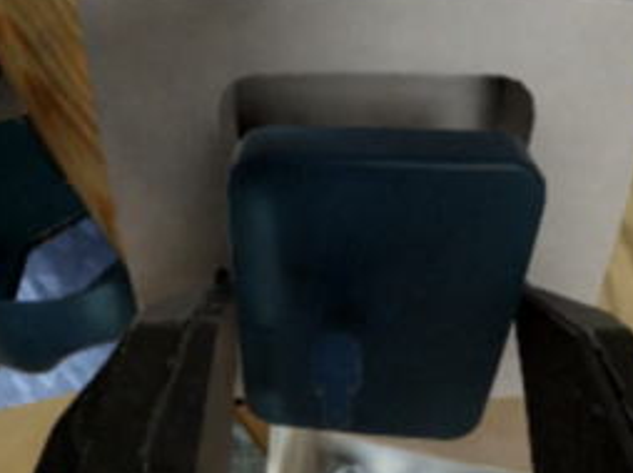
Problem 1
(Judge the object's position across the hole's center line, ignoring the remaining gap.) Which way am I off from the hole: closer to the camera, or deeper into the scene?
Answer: Deeper into the scene.
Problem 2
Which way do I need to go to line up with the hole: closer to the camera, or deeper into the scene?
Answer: Closer to the camera.
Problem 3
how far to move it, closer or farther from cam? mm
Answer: closer, 3 mm
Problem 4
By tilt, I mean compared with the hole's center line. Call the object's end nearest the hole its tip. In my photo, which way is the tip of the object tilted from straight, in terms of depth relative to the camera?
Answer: Away from the camera
